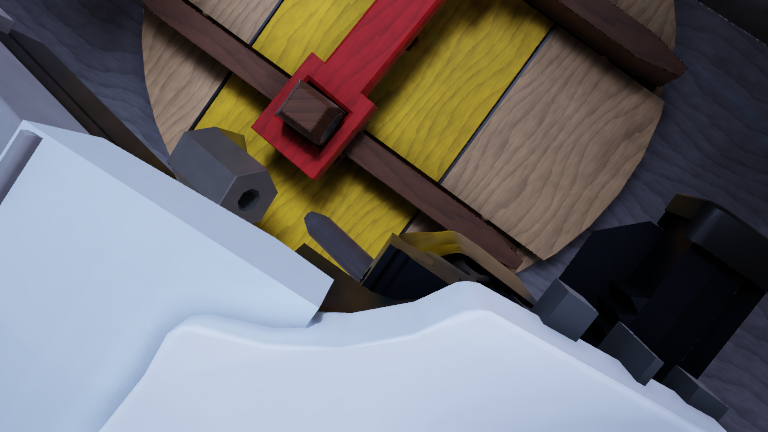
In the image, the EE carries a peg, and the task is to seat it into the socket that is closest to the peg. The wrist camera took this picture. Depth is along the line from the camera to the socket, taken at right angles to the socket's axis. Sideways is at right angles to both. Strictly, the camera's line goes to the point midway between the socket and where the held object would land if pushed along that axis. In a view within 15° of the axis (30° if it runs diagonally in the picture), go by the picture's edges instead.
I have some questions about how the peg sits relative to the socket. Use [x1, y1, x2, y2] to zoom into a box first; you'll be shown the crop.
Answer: [200, 80, 410, 290]
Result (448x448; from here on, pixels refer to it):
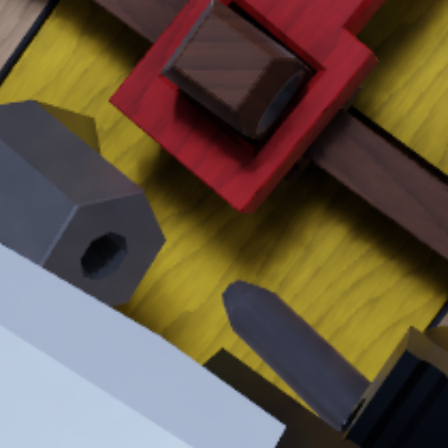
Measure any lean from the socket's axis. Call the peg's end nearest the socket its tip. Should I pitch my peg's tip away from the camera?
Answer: No.
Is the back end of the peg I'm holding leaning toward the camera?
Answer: Yes.
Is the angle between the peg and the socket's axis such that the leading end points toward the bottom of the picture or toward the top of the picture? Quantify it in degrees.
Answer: Up, 3 degrees
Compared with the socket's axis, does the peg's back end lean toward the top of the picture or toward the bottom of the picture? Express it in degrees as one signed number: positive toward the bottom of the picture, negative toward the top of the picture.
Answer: 3
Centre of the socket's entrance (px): (104, 256)
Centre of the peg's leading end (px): (233, 292)
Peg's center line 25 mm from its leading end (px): (341, 395)
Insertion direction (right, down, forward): [-0.67, -0.51, 0.54]
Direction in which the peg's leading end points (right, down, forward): [-0.60, -0.52, 0.61]
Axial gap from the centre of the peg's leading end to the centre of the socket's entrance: 24.9 mm
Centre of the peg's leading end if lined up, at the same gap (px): (206, 346)
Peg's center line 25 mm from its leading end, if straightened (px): (355, 392)
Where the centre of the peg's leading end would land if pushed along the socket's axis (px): (128, 204)
